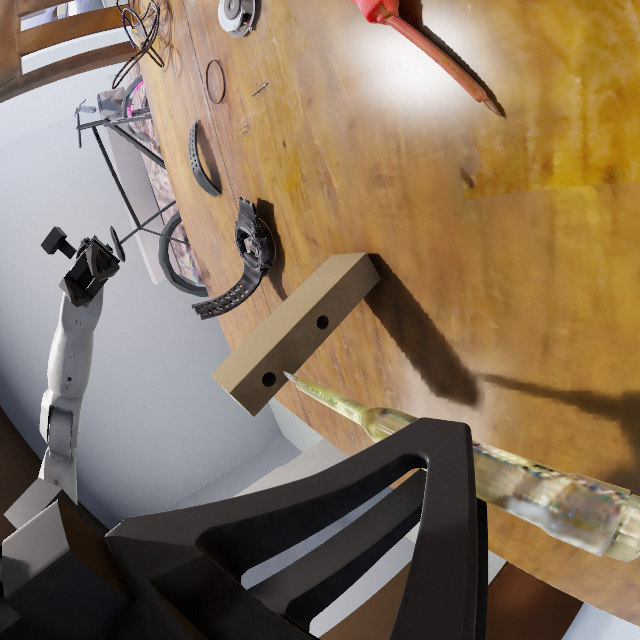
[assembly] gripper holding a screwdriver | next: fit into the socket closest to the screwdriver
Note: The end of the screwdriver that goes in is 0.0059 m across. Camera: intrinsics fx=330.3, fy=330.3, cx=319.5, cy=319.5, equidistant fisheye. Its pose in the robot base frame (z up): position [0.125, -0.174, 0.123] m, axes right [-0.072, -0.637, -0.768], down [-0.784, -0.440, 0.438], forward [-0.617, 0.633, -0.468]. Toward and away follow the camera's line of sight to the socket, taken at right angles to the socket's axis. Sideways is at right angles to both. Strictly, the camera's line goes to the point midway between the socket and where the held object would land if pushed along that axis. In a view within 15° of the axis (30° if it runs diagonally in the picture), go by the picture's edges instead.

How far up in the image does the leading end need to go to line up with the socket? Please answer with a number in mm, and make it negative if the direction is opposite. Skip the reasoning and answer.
-5.9

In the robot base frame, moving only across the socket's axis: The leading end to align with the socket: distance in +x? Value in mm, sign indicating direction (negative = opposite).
0.0

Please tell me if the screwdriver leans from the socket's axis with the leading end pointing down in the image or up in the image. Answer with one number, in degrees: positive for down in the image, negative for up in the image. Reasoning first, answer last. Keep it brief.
Leading end at [284, 373]
50 mm back along its center line: [352, 409]
If it were straight, that would be at [354, 407]
The difference has a component of 2.1 px down in the image
At about 2.91 px/mm, that's 2.1 / 2.91 = 0.7 mm
Its tail end leans asin(0.7 / 50) = 1° that way, so its leading end points up in the image
=> -1

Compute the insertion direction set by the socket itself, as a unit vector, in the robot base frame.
[-0.38, 0.92, 0.00]

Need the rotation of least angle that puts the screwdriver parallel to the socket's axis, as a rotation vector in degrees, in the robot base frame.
[1, 0, 0]

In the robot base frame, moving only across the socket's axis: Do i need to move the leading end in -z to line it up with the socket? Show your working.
Move down in the image ≈ 5.9 mm, along [-0.51, -0.21, 0.84]
Move away from the camera ≈ -3.9 mm, along [-0.77, -0.32, -0.55]
z: 5.9 × 0.84 + -3.9 × -0.55 = 7.1 mm
=> no

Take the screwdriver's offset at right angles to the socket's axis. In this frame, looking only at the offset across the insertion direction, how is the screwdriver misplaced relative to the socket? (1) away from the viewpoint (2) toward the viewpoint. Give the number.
1

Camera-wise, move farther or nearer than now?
Nearer
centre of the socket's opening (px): [269, 379]
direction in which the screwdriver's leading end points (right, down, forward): [-0.55, -0.11, 0.83]
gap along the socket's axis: 3.2 mm
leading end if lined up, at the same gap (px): [272, 381]
